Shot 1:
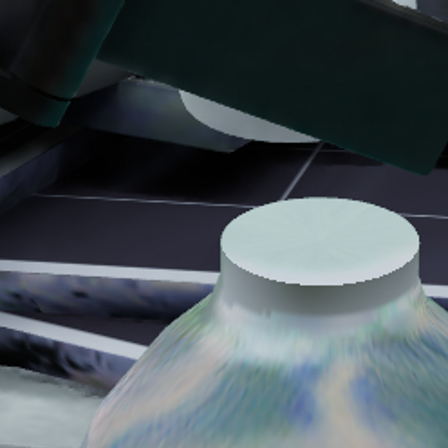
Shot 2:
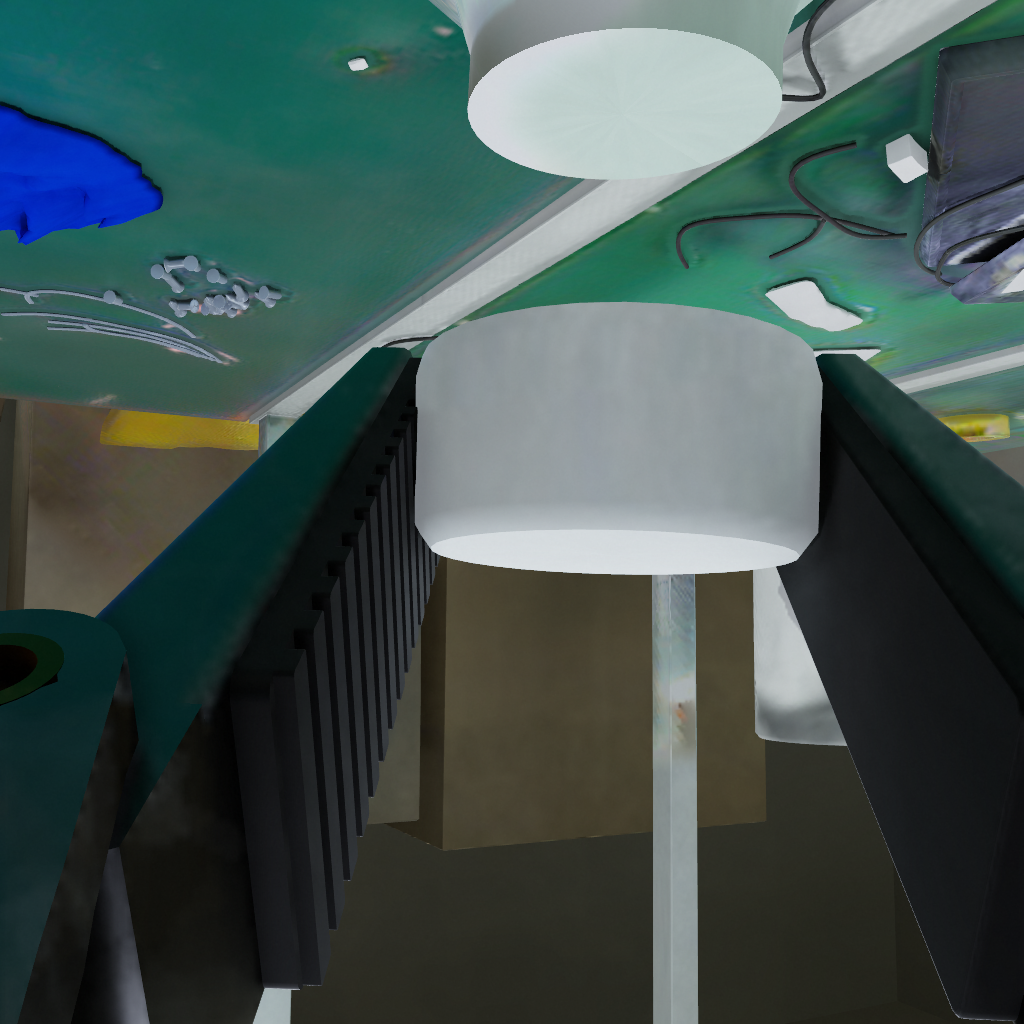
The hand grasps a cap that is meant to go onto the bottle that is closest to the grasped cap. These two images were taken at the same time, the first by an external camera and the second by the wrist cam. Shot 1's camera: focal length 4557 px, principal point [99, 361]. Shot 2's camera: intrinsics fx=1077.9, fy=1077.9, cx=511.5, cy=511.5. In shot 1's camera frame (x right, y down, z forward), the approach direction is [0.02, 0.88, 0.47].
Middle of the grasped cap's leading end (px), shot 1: [299, 88]
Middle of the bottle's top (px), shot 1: [320, 240]
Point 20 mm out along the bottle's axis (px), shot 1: [320, 120]
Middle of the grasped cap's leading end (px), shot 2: [615, 369]
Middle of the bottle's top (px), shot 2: [622, 114]
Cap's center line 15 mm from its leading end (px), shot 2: [612, 533]
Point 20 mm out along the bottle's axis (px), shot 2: [623, 315]
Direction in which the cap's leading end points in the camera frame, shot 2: [0.03, -0.99, 0.16]
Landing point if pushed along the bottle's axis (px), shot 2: [615, 95]
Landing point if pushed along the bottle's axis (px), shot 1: [298, 246]
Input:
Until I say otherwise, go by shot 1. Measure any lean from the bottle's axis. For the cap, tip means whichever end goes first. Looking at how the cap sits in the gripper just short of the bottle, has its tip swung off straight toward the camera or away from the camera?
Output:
Its tip has swung 2° away from the camera.
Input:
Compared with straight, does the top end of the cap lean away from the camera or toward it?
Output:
toward
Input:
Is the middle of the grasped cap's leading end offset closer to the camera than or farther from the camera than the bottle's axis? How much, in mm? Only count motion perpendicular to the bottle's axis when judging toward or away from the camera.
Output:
Closer, 2.0 mm
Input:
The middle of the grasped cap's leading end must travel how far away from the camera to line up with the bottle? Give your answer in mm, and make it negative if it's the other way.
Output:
2.0
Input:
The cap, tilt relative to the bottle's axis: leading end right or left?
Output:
Right
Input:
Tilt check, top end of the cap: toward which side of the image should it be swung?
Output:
Right
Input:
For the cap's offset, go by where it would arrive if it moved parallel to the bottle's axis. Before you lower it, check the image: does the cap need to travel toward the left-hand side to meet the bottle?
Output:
No
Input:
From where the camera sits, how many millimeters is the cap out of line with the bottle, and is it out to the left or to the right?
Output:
3.2 mm, to the left
